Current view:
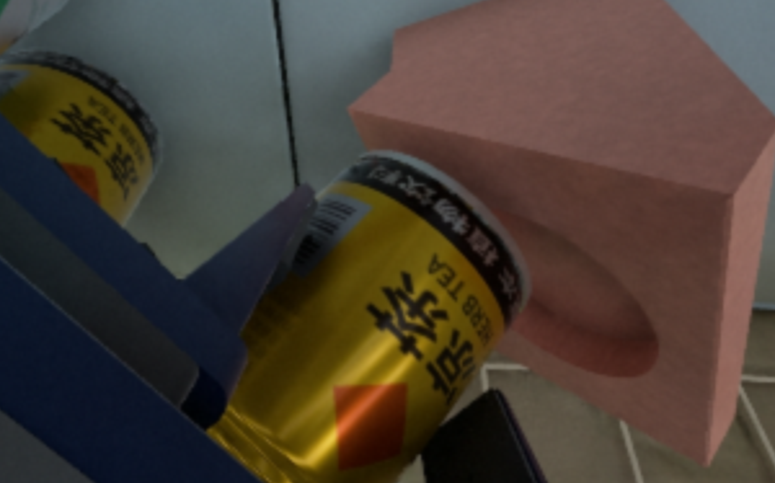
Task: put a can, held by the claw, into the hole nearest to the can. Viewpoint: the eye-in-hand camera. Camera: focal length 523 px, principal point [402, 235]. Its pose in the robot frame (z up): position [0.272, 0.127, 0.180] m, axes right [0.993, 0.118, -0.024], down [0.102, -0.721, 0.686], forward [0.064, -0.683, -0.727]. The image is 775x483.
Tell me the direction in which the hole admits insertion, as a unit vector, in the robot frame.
[0.59, 0.32, -0.74]
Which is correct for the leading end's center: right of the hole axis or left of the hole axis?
Left
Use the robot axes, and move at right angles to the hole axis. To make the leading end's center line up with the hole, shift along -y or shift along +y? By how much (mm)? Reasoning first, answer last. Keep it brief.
Move right ≈ 34.4 mm, along [0.80, -0.26, 0.53]
Move farther from the camera ≈ -0.7 mm, along [-0.02, -0.91, -0.41]
y: 34.4 × -0.26 + -0.7 × -0.91 = -8.3 mm
Answer: -y, 8.3 mm
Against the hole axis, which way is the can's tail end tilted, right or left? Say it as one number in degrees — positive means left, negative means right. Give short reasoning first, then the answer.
Leading end at [435, 237]
50 mm back along its center line: [320, 368]
If it were straight, that would be at [316, 365]
The difference has a component of 5.1 px right
At about 3.8 px/mm, that's 5.1 / 3.8 = 1.3 mm
Its tail end leans asin(1.3 / 50) = 1° that way, so its leading end points left
Answer: -1
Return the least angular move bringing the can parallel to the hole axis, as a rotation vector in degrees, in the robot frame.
[1, -2, 0]
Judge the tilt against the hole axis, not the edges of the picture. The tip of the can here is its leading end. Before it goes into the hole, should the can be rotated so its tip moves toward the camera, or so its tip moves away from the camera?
It should be rotated so its tip moves toward the camera.
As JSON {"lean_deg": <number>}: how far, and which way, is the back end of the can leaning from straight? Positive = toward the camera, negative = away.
{"lean_deg": 2}
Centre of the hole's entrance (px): [540, 296]
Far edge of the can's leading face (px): [417, 273]
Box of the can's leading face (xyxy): [352, 150, 531, 312]
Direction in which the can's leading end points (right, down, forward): [0.62, -0.68, 0.39]
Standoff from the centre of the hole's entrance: 6.5 mm
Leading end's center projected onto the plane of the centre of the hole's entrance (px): [448, 222]
